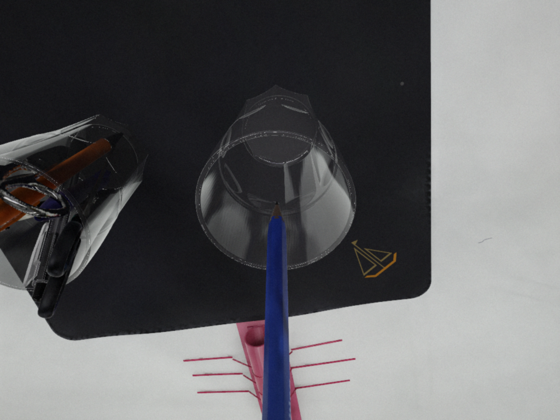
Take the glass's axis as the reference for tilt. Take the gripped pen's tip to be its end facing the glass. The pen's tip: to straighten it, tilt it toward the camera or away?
Away, by 6°.

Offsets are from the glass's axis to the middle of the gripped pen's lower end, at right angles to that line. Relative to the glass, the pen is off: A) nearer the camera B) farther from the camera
A
